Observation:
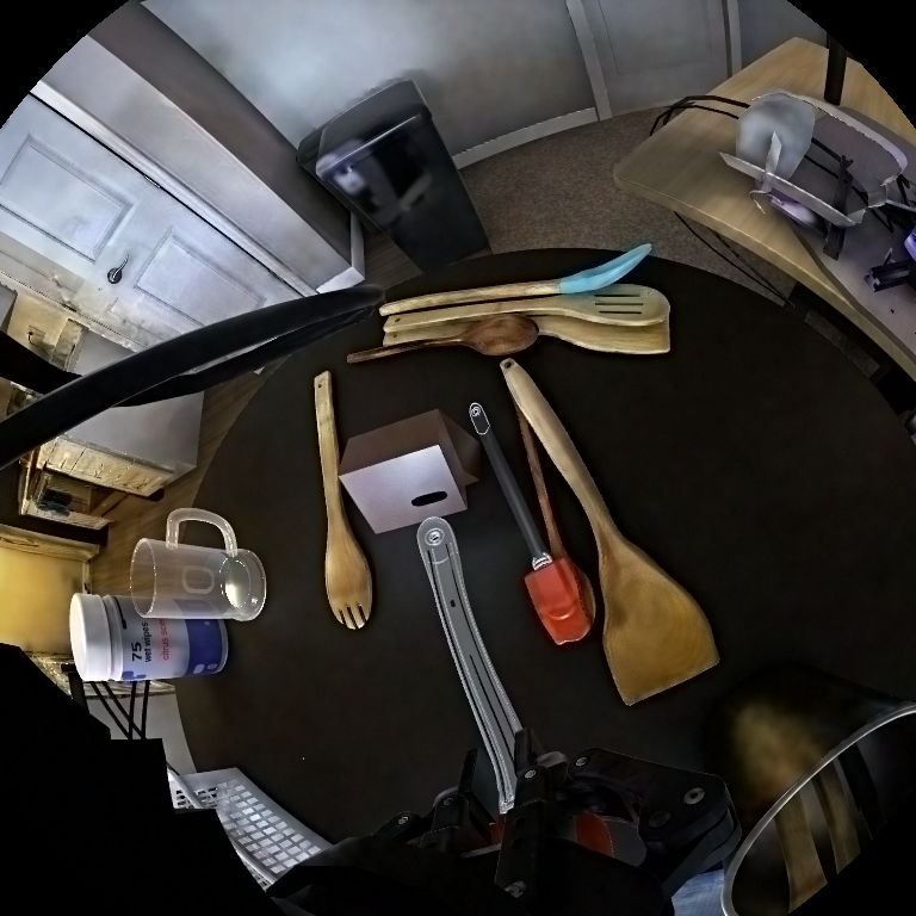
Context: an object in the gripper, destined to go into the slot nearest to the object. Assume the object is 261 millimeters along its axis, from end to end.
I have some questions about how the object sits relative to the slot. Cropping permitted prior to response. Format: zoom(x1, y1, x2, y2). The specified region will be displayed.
zoom(340, 480, 550, 690)
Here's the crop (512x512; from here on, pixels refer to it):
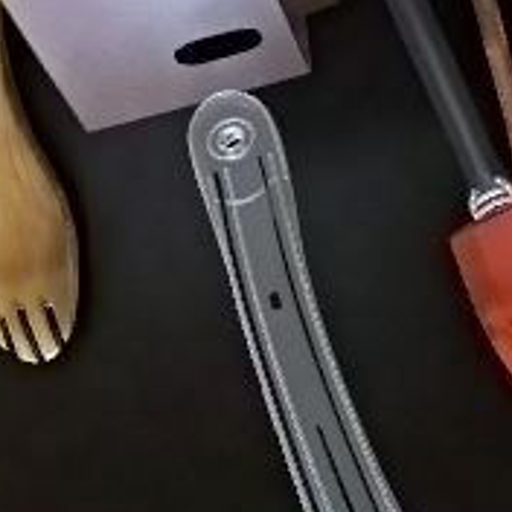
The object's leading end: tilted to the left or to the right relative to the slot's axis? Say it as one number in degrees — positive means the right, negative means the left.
-13
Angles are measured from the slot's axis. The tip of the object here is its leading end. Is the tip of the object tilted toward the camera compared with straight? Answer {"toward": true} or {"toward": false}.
{"toward": true}
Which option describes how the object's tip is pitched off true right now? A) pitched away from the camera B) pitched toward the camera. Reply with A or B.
B
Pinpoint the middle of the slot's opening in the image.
[217, 47]
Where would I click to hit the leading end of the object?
[218, 96]
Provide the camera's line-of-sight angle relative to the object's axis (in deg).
52
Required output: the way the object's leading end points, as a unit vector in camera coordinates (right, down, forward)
[-0.27, -0.64, 0.71]
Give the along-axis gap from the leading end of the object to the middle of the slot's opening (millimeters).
20.2
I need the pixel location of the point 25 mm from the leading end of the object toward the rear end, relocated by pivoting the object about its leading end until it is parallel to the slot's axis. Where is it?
[218, 167]
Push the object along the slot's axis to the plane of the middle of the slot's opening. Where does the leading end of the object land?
[218, 46]
